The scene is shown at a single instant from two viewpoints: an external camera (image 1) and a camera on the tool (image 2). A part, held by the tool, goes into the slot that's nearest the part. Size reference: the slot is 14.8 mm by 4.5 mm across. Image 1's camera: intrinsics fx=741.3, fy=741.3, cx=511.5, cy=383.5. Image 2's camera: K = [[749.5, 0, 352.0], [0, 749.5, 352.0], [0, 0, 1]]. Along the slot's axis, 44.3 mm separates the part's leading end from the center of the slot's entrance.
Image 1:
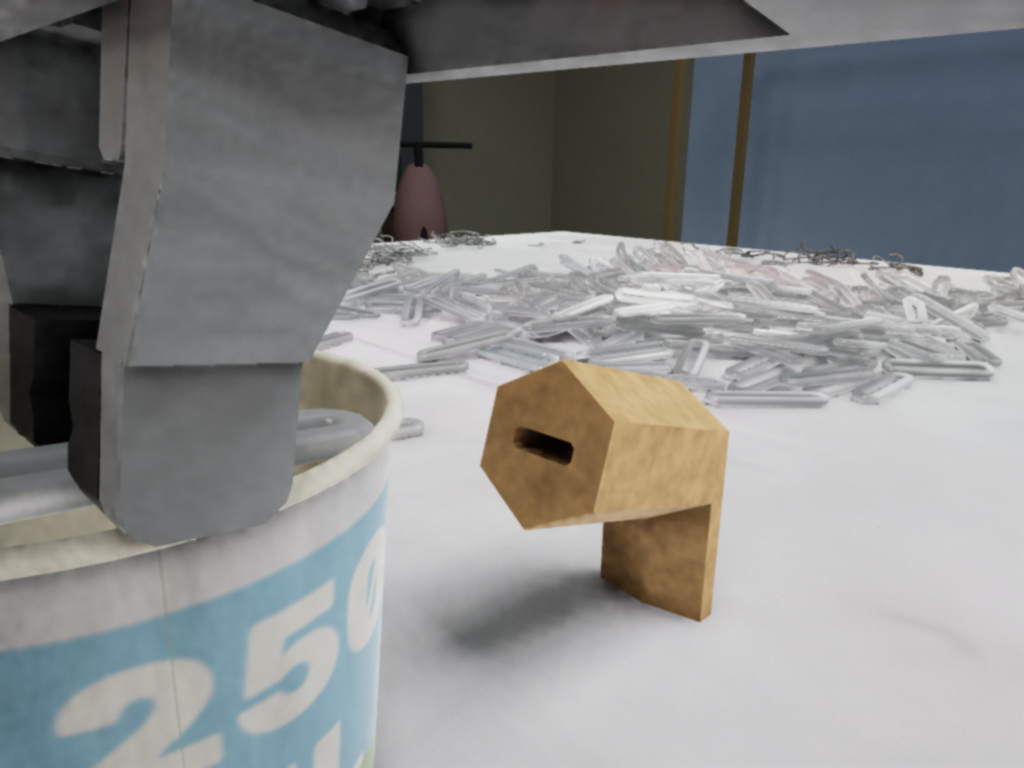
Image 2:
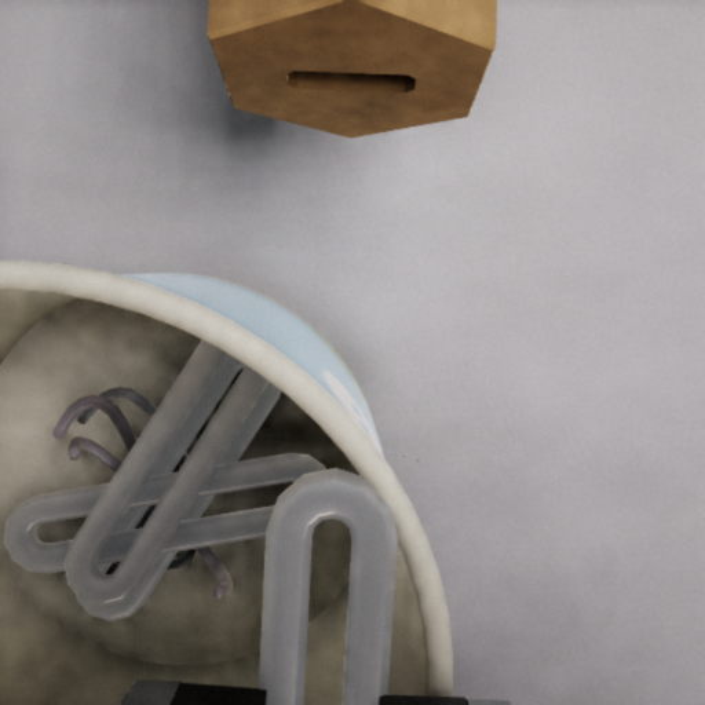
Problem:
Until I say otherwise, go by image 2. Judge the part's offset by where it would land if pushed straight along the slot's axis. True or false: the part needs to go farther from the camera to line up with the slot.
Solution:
True

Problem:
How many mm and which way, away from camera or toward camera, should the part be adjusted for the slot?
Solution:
2.0 mm away from the camera.

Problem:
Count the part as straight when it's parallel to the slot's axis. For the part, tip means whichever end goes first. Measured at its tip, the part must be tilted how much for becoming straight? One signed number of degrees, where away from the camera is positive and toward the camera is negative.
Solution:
+11°

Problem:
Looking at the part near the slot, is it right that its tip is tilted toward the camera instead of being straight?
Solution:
Yes

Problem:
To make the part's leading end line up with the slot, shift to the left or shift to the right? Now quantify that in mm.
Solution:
0.1 mm right

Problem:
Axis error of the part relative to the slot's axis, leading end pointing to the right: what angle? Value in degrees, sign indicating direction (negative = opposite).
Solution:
1

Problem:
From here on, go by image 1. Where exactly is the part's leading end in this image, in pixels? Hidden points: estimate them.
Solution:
(364, 425)

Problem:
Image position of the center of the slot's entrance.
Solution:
(542, 445)

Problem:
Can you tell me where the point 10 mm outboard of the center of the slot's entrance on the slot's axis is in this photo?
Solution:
(509, 444)

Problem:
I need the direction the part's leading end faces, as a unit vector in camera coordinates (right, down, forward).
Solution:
[0.69, -0.10, 0.72]

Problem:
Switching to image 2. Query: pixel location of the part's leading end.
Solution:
(335, 470)

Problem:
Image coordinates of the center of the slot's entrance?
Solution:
(351, 82)

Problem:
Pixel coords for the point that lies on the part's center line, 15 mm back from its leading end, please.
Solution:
(328, 604)

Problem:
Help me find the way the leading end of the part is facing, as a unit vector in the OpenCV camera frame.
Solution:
[0.06, -0.99, -0.10]

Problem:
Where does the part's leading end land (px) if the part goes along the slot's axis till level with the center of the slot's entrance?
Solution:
(350, 74)

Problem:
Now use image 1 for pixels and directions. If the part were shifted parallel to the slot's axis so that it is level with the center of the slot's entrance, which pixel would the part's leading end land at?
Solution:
(544, 435)

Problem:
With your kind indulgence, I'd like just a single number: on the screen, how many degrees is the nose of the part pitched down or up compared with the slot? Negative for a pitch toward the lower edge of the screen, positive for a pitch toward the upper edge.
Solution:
+11°

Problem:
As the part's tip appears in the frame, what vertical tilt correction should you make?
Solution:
Tip tilted down
